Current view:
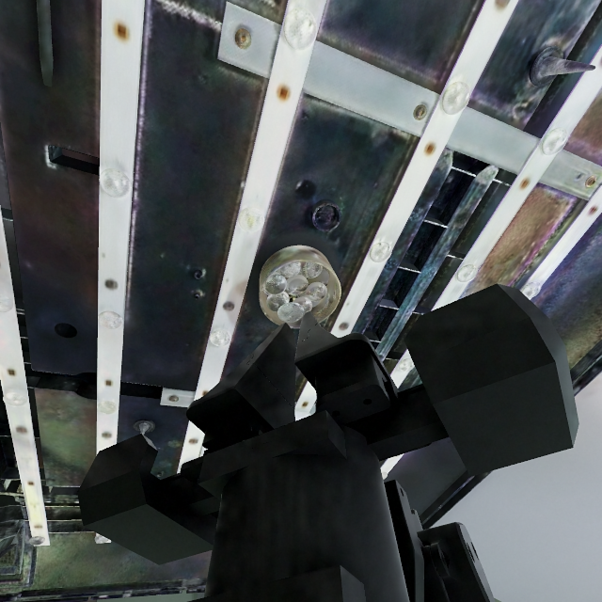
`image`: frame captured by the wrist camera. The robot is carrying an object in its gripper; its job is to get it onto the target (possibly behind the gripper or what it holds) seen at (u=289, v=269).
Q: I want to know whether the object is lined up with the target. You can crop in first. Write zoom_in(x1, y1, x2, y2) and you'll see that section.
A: zoom_in(240, 250, 350, 360)
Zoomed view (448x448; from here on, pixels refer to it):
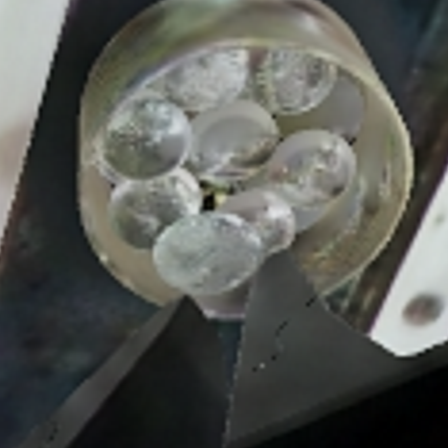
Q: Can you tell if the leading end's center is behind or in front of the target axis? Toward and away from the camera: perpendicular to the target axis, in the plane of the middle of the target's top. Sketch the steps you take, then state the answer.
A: Leading end at (206, 248), target at (203, 79)
Gap along the axis ≈ 33.3 mm
Pushed straight on, it lands at (182, 127)
Its miss has a component of 42.5 px away from the viewer
Scale that way ≈ 5.26 px/mm
Offset = 42.5 / 5.26 = 8.1 mm
So: behind
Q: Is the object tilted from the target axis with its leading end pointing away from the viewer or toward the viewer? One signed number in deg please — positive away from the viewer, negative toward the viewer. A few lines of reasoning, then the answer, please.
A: If it were straight, the object would be seen about 37° from end-on
It's seen about 48° from end-on
Its back end leans 48 - 37 = 11° away from the viewer, so its leading end points toward the viewer
So: -11
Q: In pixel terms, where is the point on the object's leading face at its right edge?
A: (260, 238)
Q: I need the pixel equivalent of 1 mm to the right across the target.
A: 6.2
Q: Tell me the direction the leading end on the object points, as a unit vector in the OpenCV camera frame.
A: [-0.13, -0.72, 0.68]
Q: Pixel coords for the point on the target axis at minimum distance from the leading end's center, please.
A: (231, 196)
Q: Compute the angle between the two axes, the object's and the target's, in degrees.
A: 11 degrees
